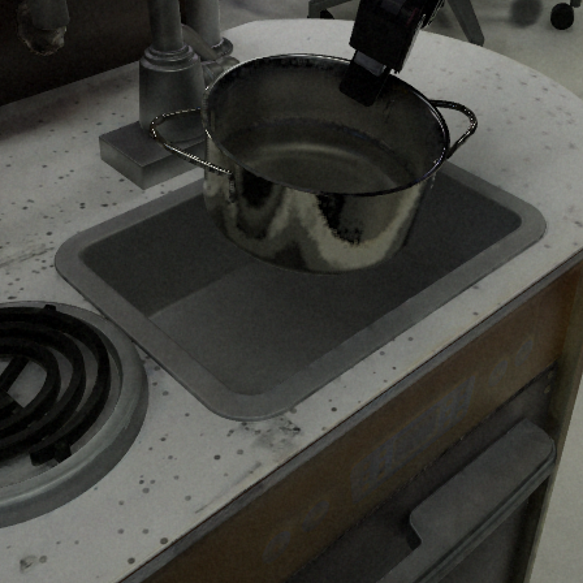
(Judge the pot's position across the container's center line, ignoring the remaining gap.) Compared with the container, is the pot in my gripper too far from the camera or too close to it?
It's too close to the camera.
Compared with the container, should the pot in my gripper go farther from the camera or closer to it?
It should go farther from the camera.
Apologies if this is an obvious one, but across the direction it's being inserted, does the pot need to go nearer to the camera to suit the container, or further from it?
further
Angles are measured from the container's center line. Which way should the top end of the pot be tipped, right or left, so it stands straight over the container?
It should be tipped left.
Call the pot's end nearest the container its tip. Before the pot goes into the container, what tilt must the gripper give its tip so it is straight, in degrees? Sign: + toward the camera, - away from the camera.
+4°
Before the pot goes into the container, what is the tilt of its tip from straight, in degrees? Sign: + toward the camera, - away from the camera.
-4°
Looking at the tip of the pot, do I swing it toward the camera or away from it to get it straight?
Toward
